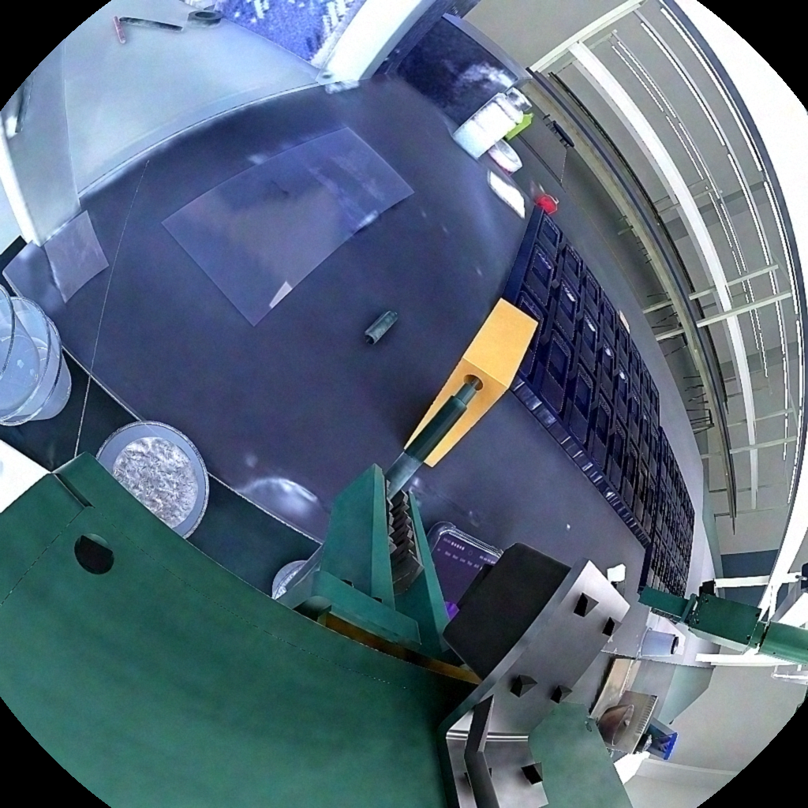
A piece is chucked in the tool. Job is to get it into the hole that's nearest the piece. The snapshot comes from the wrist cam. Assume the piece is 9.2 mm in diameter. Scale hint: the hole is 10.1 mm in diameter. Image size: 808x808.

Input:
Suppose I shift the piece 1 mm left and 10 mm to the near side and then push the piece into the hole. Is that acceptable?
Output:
Not yet. That move goes the wrong way. Tilt the piece's back end 8.5° right and 21.0° to the near side, pivoting on its leading end. Shift the piece 1 mm left and 10 mm to the far side. Then slide it straight in.
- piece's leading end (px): [478, 379]
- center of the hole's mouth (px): [473, 382]
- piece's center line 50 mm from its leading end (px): [404, 467]
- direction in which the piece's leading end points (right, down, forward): [0.65, -0.74, 0.16]
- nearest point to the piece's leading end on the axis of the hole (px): [468, 389]
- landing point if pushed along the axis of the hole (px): [482, 371]
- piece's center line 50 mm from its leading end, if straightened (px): [424, 469]
